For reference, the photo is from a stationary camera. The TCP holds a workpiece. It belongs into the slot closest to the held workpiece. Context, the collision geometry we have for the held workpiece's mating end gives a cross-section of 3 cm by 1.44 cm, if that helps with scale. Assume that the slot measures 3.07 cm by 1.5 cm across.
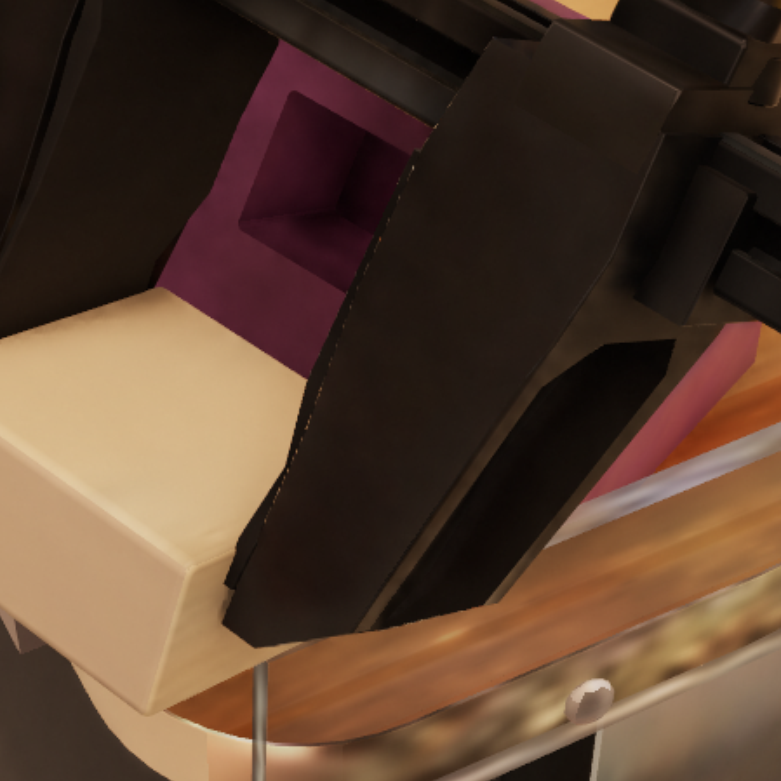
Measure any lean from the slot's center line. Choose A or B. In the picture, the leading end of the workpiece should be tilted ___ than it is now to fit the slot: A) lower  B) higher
A
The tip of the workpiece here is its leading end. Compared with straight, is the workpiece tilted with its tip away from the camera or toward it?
It's tilted with its tip toward the camera.
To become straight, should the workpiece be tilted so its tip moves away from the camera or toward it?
It should be tilted so its tip moves away from the camera.
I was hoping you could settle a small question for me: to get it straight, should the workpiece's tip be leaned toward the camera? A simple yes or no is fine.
No
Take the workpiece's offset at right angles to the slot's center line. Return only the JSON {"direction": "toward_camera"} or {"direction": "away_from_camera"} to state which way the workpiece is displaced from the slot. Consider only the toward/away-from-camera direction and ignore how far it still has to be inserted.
{"direction": "toward_camera"}
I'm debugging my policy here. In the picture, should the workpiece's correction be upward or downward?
Upward
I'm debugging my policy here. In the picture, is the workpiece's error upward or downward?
Downward
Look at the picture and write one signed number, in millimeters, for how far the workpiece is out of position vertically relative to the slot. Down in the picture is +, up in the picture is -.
+15.5 mm
